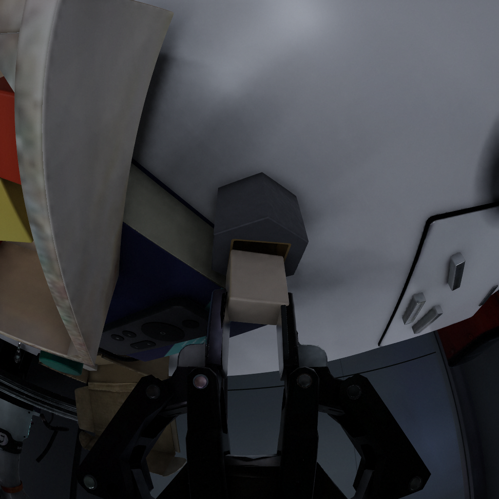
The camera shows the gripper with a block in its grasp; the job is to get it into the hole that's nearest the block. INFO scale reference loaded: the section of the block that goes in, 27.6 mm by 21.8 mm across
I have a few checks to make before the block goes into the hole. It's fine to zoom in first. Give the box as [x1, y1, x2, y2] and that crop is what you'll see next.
[170, 210, 310, 350]
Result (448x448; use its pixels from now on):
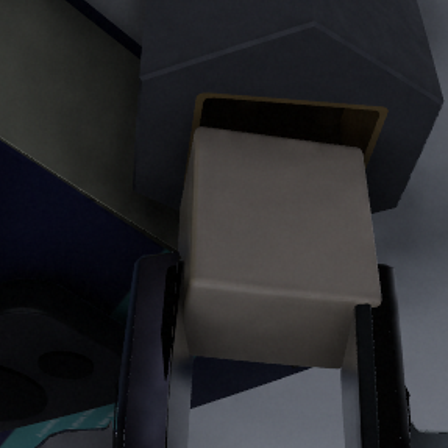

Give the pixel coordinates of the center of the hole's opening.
(281, 150)

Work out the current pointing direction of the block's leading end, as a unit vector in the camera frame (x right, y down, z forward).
[0.02, -0.73, 0.68]

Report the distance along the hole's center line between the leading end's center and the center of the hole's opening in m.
0.0043 m

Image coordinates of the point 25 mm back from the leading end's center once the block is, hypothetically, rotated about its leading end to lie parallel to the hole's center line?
(275, 309)

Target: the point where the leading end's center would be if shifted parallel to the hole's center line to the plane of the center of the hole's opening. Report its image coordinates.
(266, 157)

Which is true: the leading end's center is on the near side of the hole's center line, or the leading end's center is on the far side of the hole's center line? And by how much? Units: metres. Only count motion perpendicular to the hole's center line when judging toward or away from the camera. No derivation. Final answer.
far side, 0.0015 m

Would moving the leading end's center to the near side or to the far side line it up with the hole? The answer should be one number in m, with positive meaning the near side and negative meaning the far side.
0.0015

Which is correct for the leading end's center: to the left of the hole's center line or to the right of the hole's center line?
left

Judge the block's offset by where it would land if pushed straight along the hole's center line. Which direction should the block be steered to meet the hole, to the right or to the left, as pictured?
It should be steered to the right.

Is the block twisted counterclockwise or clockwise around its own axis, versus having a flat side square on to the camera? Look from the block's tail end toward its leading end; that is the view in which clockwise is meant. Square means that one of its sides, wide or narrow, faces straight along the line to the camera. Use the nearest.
clockwise

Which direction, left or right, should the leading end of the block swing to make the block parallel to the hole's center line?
left

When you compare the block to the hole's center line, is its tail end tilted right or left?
left

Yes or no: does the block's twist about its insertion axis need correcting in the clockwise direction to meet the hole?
No

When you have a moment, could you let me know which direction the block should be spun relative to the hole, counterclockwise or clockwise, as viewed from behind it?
Counterclockwise

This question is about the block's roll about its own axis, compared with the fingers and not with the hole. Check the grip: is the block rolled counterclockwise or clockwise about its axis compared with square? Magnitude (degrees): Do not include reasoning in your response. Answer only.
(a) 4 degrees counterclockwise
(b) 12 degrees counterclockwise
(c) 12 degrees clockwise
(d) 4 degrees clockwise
c
